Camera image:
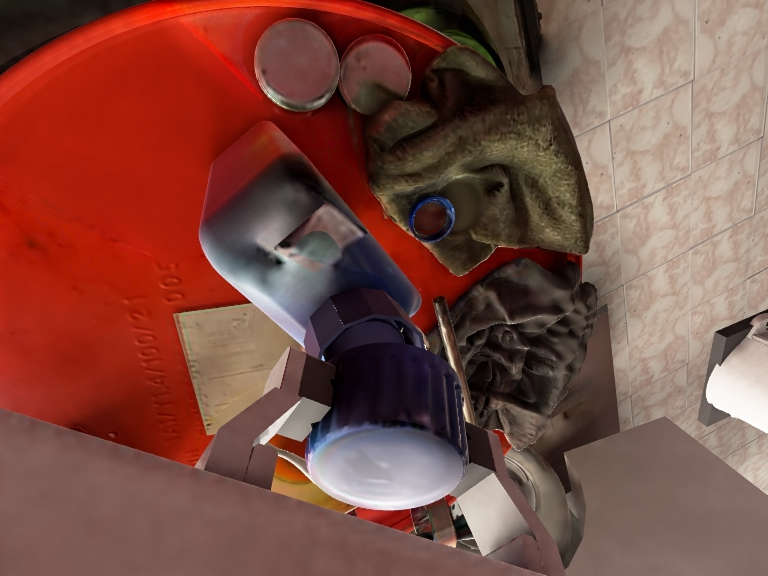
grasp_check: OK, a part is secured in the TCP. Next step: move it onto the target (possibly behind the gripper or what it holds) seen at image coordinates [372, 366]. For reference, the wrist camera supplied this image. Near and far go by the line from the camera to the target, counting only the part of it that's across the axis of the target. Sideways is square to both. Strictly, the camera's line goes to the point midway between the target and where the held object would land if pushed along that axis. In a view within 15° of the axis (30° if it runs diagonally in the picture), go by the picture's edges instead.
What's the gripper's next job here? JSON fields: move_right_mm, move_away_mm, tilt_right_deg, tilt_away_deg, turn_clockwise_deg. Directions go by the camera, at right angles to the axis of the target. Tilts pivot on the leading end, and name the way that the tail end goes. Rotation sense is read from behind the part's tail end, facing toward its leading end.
{"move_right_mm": 0.0, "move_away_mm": 0.1, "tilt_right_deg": 21, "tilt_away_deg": -4, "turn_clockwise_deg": 0}
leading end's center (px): (387,396)
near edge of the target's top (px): (349,321)
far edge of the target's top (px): (392,405)
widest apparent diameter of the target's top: 118 px
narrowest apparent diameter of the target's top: 92 px
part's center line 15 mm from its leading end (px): (387,436)
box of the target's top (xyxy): [315, 315, 426, 413]
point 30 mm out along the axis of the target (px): (400,422)
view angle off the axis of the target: 38.8°
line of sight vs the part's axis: 50.9°
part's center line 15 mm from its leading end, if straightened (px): (403,428)
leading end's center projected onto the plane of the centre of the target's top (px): (372,366)
